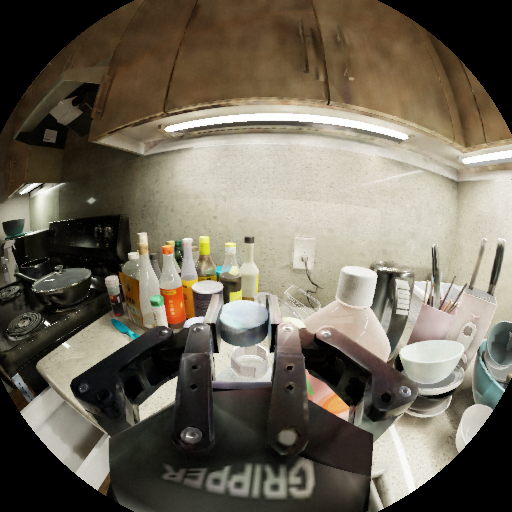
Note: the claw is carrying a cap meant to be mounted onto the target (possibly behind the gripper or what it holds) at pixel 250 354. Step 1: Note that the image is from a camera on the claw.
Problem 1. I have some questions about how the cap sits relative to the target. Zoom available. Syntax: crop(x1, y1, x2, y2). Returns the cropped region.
crop(180, 280, 290, 390)
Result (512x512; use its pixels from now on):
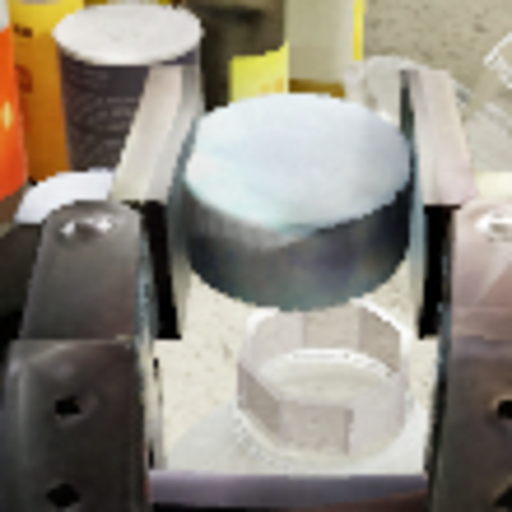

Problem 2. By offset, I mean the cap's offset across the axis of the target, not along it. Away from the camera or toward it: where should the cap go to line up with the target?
Toward it

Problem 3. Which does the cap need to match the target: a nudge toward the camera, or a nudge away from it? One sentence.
It needs a nudge toward the camera.
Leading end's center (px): (294, 234)
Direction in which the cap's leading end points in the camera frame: [-0.03, 0.95, 0.31]
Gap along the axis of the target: 20 mm
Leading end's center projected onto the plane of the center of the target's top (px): (293, 337)
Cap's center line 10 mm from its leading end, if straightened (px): (294, 174)
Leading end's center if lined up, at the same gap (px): (329, 243)
